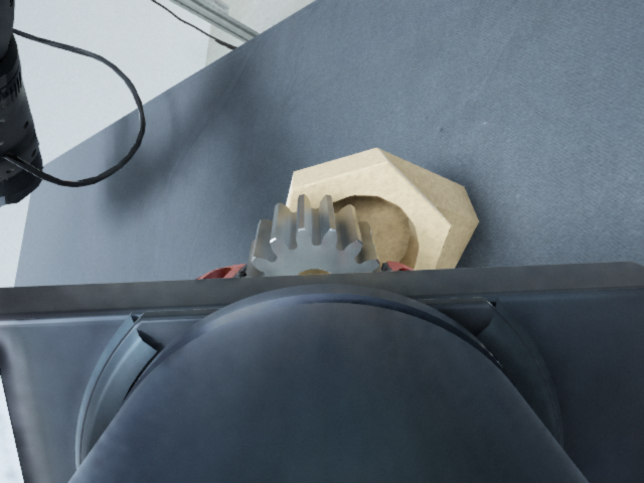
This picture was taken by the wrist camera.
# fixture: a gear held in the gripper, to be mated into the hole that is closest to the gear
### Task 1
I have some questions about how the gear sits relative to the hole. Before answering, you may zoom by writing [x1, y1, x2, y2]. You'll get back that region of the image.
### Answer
[60, 40, 400, 380]
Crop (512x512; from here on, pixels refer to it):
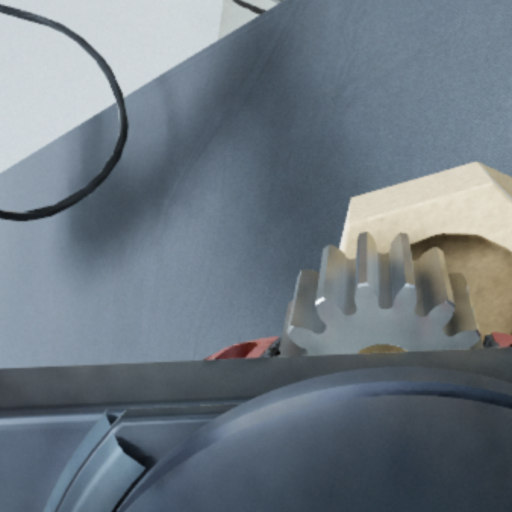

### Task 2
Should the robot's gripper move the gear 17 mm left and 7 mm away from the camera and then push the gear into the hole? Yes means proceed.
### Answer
No. That move goes the wrong way. Swing the gear's rear end 7° toward the camera, pivoting on its leading end. Move the gear 17 mm right and 7 mm away from the camera. Then slide it straight in.

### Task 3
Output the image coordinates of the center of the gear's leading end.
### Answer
(380, 315)

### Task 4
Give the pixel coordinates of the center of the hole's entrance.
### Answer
(451, 317)

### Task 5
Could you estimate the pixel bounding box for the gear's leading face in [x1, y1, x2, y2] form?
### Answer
[290, 230, 472, 389]

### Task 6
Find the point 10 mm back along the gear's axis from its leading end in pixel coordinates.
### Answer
(381, 337)

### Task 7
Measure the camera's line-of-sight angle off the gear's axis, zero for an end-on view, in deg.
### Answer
30

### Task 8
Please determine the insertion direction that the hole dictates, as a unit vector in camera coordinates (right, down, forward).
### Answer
[-0.03, -0.37, 0.93]

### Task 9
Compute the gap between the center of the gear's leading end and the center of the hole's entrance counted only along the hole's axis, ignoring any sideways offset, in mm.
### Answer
8

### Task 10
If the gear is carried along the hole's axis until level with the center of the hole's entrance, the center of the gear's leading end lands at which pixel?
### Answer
(380, 302)

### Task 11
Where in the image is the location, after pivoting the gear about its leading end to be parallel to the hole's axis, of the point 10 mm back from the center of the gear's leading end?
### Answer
(381, 332)
